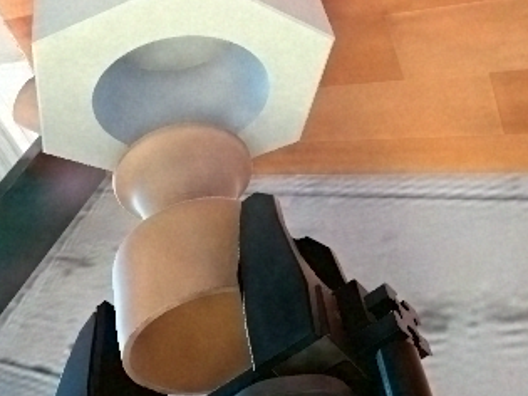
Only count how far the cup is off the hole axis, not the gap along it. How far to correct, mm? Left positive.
-2.7 mm
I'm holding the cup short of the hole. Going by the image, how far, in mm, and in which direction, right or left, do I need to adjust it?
2.7 mm, right
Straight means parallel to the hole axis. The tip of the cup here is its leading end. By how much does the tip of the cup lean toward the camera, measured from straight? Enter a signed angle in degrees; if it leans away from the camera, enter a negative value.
-9.5°
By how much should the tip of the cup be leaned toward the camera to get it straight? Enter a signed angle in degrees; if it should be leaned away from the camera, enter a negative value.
9.5°
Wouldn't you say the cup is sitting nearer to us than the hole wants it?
No
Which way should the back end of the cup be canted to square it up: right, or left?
It should be canted left.
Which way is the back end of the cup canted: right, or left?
It's canted right.
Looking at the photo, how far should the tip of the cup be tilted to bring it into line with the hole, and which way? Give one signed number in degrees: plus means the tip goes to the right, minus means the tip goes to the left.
3.2°
